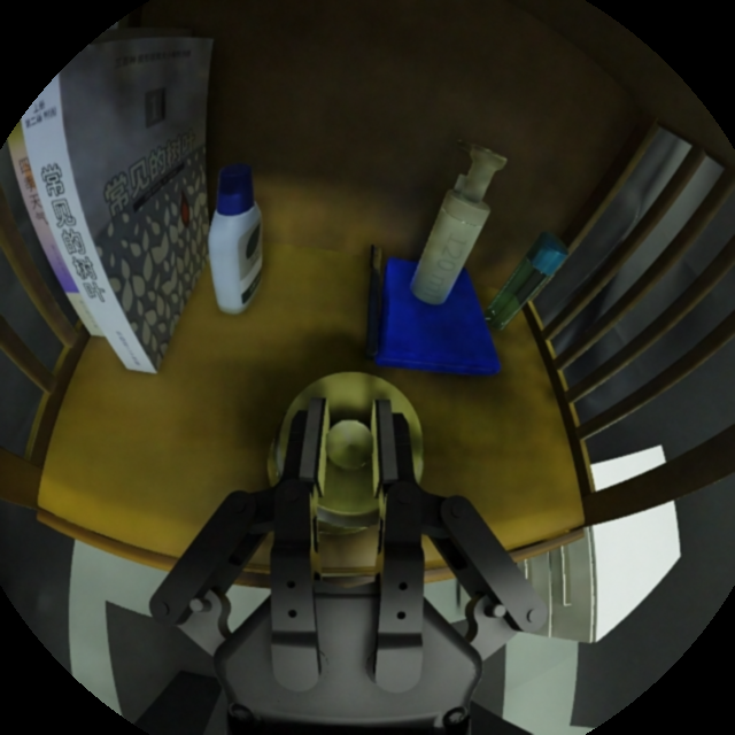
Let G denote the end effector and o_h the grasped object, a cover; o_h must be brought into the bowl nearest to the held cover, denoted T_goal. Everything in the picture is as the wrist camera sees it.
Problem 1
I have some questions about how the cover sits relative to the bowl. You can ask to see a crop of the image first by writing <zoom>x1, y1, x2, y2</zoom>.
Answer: <zoom>170, 330, 440, 600</zoom>
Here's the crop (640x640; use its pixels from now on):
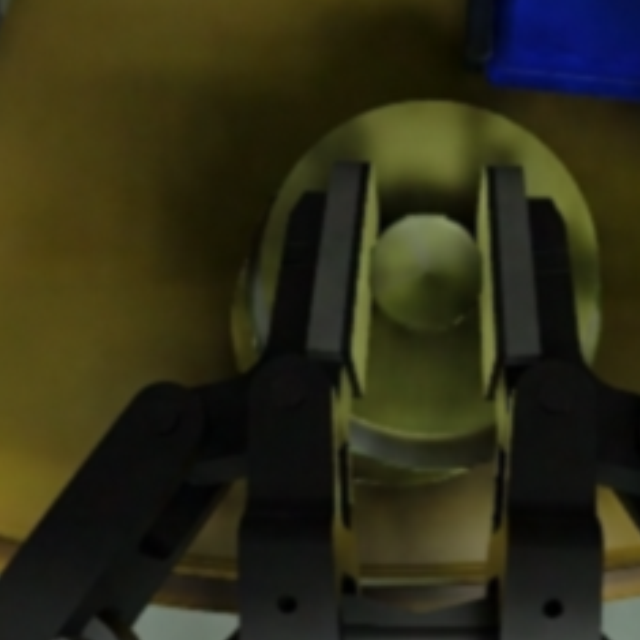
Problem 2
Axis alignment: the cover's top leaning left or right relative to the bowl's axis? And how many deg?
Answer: 12 deg left
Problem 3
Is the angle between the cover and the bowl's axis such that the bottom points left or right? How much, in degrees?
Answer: 12 deg right
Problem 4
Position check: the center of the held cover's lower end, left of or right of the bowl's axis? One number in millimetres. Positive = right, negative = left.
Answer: -4
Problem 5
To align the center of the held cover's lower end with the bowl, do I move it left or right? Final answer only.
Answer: right
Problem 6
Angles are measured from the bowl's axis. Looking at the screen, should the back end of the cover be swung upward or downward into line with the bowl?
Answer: upward
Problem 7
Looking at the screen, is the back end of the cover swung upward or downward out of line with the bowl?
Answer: downward
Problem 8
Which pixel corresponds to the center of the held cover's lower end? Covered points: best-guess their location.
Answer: (429, 268)
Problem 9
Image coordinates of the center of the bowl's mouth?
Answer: (428, 286)
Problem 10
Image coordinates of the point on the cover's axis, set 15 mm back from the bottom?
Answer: (427, 270)
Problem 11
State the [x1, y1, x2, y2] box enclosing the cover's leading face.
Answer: [262, 101, 597, 432]
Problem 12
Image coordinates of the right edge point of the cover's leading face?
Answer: (598, 280)
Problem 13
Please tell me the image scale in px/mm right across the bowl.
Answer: 4.1
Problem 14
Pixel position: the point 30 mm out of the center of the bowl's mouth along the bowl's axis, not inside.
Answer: (457, 245)
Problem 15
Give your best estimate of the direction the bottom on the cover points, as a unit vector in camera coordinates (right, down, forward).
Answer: [-0.03, 0.23, 0.97]
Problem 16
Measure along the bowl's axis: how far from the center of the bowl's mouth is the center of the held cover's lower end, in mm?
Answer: 18 mm
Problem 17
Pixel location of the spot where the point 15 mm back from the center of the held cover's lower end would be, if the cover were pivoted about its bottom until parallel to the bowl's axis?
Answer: (444, 245)
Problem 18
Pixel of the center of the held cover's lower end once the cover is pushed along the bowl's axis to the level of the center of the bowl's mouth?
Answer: (414, 290)
